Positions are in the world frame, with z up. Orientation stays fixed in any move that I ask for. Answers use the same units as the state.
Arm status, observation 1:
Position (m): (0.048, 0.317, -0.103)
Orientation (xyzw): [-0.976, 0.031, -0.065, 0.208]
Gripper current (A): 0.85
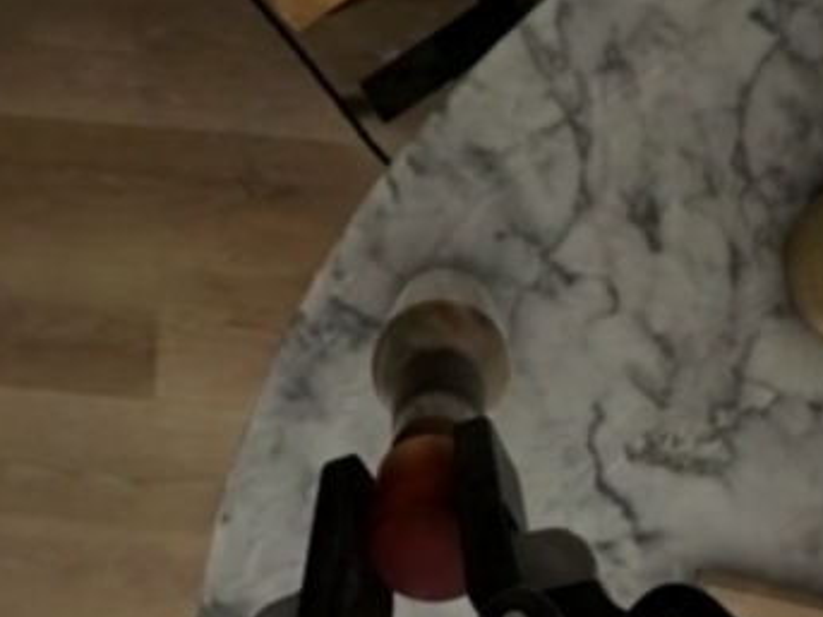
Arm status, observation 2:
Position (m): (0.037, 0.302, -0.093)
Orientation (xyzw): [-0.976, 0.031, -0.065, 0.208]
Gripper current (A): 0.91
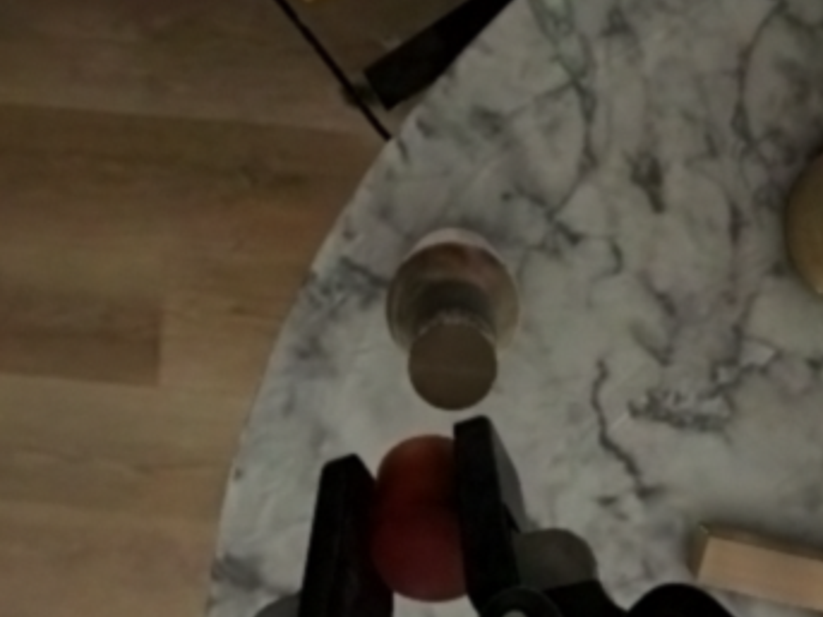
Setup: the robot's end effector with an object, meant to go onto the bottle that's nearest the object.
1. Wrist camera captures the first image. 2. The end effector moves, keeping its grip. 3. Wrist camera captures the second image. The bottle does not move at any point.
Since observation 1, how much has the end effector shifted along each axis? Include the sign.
(-0.011, -0.015, 0.010)

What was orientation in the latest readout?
[-0.976, 0.031, -0.065, 0.208]

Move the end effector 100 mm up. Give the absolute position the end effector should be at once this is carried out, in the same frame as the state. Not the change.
(0.037, 0.302, 0.007)
